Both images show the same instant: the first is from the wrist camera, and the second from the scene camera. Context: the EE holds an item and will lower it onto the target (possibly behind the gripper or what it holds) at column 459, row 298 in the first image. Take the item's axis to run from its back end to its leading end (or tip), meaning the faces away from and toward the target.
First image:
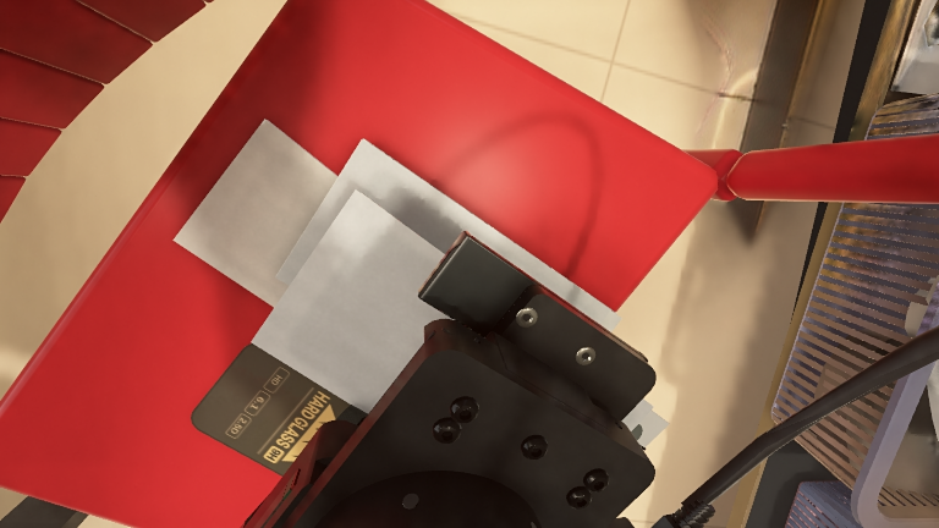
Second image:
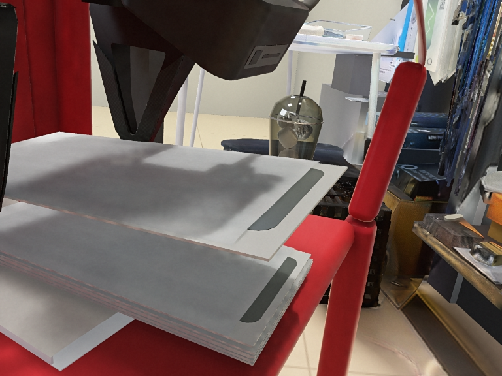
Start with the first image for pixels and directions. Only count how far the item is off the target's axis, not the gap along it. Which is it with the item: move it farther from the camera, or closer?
Move it closer to the camera, 25 mm.

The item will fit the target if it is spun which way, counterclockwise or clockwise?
counterclockwise

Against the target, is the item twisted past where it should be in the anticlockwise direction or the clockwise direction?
clockwise

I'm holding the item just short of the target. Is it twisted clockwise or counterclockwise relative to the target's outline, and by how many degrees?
Clockwise, 3.1 degrees.

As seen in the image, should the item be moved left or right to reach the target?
Right

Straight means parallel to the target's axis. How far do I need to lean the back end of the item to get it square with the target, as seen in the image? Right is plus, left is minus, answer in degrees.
7.0°

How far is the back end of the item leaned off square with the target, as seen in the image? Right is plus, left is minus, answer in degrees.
-7.0°

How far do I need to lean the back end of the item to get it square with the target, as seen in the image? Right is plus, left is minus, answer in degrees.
7.0°
